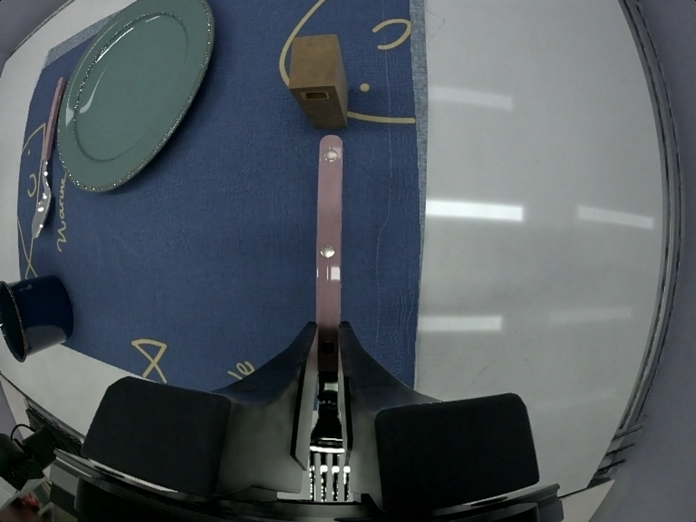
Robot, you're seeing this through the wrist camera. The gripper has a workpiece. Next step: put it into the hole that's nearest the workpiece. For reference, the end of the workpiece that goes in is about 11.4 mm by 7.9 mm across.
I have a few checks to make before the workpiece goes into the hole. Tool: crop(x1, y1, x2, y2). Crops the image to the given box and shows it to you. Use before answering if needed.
crop(260, 50, 420, 210)
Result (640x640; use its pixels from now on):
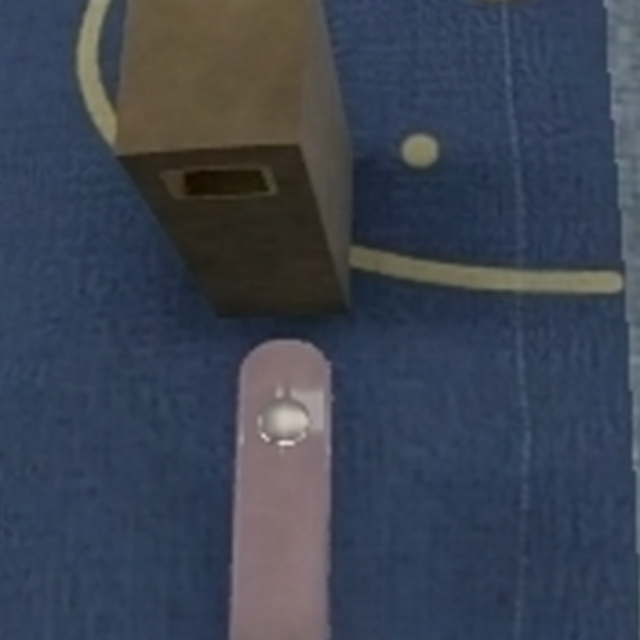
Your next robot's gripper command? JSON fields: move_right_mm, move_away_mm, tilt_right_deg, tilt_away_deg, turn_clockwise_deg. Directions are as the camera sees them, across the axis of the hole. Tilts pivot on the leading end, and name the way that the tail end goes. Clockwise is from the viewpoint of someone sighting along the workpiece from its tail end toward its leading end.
{"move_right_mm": -9.5, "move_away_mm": 3.2, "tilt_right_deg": 0, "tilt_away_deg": 7, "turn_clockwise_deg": -5}
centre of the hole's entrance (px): (220, 182)
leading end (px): (287, 349)
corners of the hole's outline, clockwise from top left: (168, 172), (260, 166), (270, 193), (182, 198)
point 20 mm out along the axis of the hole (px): (214, 317)
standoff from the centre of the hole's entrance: 25 mm
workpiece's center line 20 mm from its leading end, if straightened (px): (283, 500)
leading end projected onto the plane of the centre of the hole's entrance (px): (292, 174)
